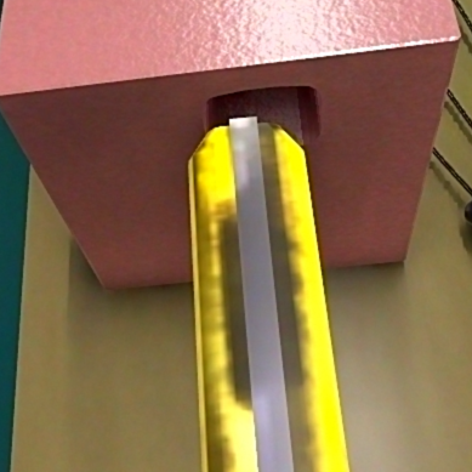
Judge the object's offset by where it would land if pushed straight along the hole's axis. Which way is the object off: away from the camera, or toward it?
toward

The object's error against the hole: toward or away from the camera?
Toward

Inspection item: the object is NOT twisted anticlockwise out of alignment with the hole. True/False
True

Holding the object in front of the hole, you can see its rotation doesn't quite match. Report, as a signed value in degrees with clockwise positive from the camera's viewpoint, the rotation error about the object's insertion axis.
+3 degrees

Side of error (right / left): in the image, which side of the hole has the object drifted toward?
Left

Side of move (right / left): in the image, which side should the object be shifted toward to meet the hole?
Right

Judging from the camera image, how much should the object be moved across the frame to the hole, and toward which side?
3.5 mm toward the right
